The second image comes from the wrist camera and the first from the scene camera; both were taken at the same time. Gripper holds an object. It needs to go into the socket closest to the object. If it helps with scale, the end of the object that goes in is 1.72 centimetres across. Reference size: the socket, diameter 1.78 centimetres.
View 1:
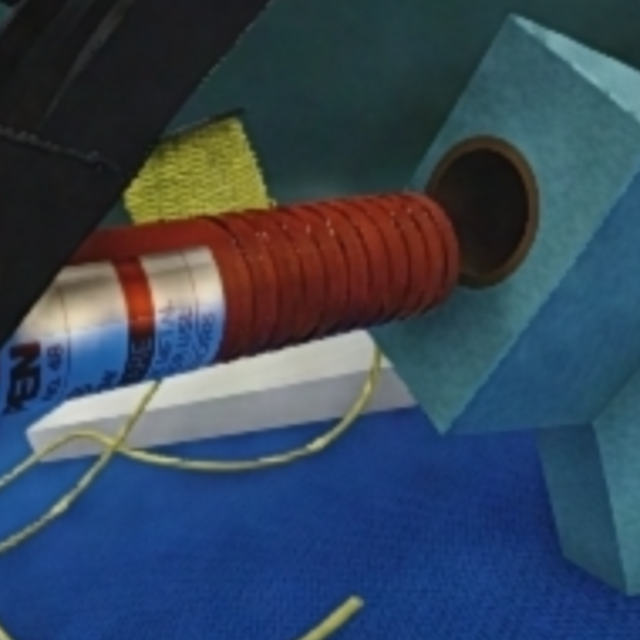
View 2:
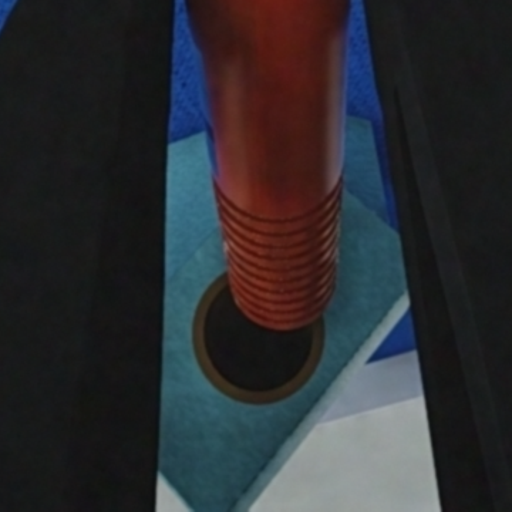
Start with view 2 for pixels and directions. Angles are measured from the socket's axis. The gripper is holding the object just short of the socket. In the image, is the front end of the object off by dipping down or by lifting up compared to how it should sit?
down

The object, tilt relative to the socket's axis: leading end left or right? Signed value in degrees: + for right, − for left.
0

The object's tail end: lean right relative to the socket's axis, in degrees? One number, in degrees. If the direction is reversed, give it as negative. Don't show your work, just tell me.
0

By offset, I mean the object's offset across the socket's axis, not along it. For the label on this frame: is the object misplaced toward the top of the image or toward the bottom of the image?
Top

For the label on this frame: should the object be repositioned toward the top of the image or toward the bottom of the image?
Bottom
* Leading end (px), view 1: [415, 253]
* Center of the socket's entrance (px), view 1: [477, 211]
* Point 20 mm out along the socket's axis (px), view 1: [377, 194]
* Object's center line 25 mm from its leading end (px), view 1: [276, 277]
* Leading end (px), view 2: [283, 278]
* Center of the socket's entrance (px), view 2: [258, 330]
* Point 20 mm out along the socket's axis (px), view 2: [252, 304]
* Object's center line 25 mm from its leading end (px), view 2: [278, 200]
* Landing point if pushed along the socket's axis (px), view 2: [284, 290]
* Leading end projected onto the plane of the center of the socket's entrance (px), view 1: [454, 257]

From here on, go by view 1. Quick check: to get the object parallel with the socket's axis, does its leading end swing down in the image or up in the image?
Down

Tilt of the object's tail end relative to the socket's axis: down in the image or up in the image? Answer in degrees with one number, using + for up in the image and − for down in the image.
-11
